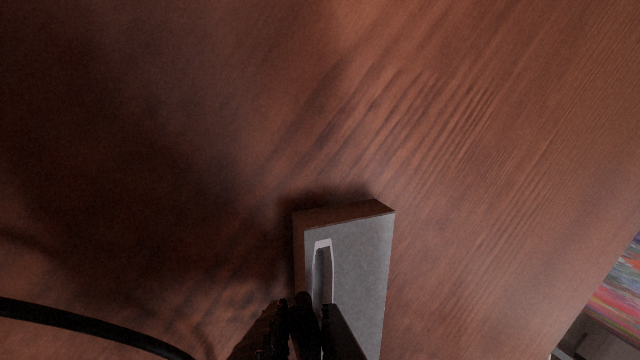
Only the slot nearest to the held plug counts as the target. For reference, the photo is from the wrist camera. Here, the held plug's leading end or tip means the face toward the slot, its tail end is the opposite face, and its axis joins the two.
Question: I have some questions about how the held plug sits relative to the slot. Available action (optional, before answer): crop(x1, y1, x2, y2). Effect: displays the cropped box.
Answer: crop(210, 150, 420, 360)
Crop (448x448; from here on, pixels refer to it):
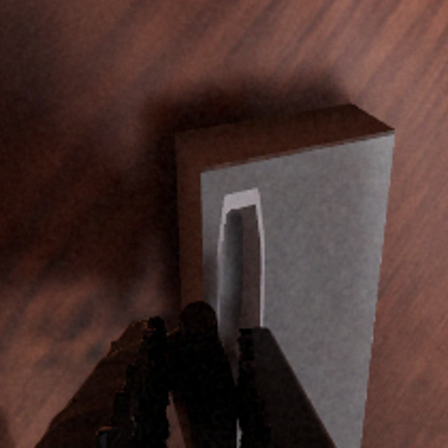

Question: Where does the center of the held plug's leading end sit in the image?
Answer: (187, 351)

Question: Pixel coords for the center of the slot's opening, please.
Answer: (240, 304)

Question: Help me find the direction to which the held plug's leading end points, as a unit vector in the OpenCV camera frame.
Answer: [-0.38, -0.48, 0.79]

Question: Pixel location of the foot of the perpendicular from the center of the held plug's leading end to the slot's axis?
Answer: (249, 319)

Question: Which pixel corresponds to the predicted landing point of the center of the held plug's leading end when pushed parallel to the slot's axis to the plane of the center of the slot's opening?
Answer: (180, 333)

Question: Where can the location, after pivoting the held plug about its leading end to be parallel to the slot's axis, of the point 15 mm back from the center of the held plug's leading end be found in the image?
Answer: (215, 427)

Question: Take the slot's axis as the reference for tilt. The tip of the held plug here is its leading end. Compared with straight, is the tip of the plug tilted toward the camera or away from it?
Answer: The tip is tilted 12° toward the camera.

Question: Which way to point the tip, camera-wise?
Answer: Away from the camera.
